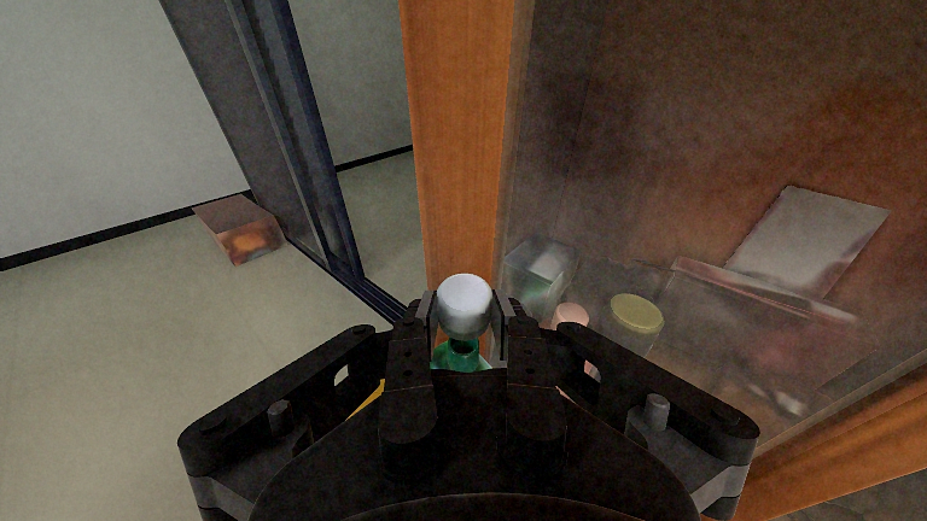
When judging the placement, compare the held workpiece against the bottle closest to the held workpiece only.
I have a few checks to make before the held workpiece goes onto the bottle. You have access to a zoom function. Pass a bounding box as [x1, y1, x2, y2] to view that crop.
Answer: [360, 220, 540, 400]
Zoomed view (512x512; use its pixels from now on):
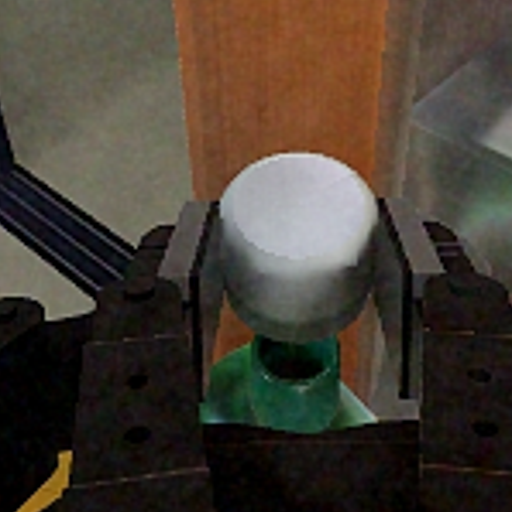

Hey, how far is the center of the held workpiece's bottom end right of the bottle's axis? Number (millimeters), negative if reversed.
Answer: 0

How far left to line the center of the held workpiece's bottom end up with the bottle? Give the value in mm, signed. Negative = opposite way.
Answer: 0

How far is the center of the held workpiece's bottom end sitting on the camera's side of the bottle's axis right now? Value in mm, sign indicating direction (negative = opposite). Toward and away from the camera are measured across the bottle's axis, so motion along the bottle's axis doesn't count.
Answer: 8

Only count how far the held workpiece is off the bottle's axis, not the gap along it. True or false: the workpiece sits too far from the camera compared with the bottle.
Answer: False

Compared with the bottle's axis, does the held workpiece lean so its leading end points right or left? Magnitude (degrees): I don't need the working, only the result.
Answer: 0°

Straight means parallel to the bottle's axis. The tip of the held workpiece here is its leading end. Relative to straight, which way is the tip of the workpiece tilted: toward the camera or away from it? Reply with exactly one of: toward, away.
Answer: away

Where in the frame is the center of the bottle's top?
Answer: (295, 348)

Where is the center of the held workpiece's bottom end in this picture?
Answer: (297, 277)

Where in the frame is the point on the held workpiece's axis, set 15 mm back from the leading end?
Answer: (298, 233)

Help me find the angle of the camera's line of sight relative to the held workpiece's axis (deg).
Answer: 35

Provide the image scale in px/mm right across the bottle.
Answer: 4.1

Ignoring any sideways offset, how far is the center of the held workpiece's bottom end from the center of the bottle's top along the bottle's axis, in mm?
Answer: 36 mm

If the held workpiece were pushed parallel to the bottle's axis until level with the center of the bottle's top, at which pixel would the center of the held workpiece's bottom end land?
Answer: (296, 377)

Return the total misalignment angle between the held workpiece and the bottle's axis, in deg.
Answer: 6
